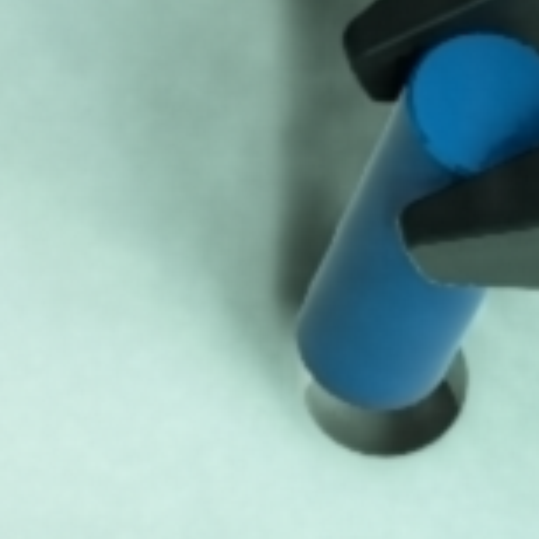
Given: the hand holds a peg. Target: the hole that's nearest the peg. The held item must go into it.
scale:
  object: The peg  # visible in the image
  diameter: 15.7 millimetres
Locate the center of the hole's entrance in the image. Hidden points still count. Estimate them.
(383, 377)
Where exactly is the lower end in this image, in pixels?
(372, 341)
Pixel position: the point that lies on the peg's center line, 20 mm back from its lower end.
(418, 249)
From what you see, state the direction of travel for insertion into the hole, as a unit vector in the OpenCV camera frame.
[-0.04, 0.34, 0.94]
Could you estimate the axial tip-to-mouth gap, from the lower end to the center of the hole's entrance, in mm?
10.4
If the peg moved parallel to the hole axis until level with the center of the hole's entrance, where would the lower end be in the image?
(368, 377)
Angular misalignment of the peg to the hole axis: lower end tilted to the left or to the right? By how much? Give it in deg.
10.3° left
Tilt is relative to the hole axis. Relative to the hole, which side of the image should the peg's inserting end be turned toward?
Right
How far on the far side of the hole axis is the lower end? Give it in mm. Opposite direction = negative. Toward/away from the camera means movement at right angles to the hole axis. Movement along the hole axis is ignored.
-0.2
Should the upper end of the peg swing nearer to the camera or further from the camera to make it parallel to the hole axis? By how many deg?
7.2° nearer
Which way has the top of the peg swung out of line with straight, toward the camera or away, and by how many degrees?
Away from the camera, 7.2°
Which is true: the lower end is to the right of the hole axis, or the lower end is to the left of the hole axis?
left
